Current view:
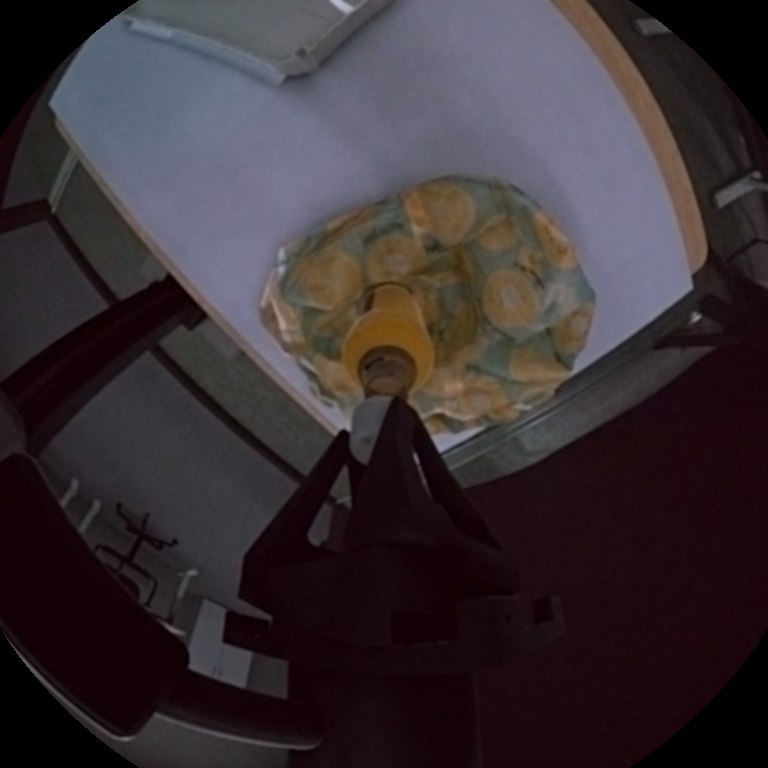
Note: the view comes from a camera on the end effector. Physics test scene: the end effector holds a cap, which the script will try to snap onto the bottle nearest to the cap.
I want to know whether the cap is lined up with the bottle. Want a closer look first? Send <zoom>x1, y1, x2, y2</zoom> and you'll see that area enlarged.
<zoom>320, 350, 430, 460</zoom>
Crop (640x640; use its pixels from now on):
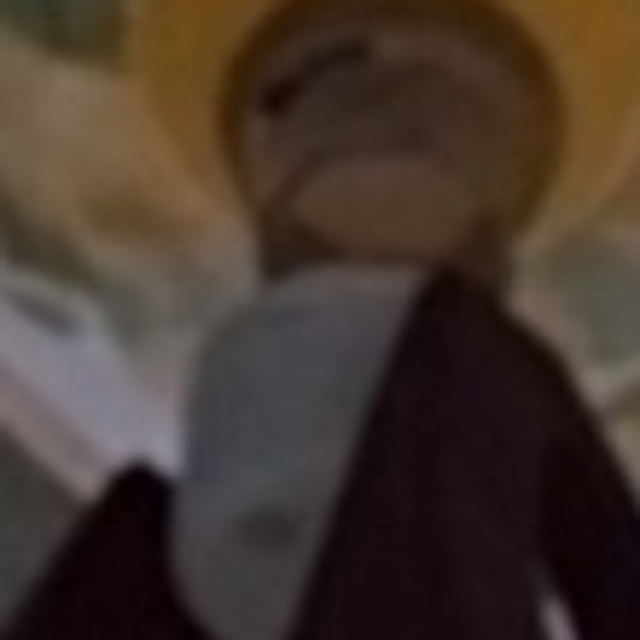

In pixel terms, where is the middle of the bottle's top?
(384, 256)

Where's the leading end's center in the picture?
(373, 401)

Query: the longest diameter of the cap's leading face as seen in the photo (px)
374 px

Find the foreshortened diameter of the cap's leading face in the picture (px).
256 px

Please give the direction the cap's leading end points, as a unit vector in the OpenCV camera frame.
[0.03, -0.65, 0.76]

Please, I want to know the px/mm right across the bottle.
10.8

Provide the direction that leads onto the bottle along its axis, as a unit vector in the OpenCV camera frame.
[0.03, -0.53, 0.85]

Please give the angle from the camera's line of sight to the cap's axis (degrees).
47 degrees

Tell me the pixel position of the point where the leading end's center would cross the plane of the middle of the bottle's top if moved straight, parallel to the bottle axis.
(380, 258)

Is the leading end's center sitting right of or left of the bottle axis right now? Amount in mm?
Left, 0.4 mm

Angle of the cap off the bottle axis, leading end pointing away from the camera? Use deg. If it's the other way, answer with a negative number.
-8

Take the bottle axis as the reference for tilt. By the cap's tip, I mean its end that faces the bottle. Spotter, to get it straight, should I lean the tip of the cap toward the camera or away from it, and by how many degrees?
Away from the camera, 8°
